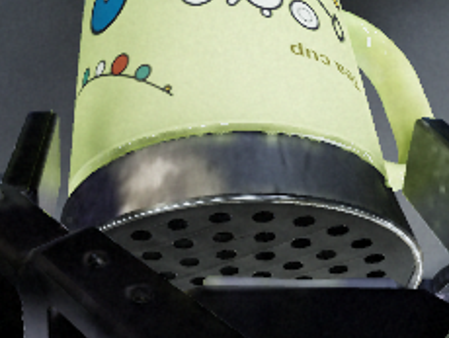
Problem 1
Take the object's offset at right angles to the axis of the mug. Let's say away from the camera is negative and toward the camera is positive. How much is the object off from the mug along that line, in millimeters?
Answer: +4 mm

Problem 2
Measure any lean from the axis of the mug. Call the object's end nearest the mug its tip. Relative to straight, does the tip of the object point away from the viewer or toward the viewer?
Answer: away

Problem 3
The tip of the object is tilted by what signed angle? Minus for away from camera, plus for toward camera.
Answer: -4.5°

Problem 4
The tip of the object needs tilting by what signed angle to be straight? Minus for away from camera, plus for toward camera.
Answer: +4.5°

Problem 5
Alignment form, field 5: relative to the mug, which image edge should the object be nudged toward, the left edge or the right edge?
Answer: Right edge

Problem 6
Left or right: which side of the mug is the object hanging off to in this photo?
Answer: left

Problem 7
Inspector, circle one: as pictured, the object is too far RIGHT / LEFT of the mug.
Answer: Left
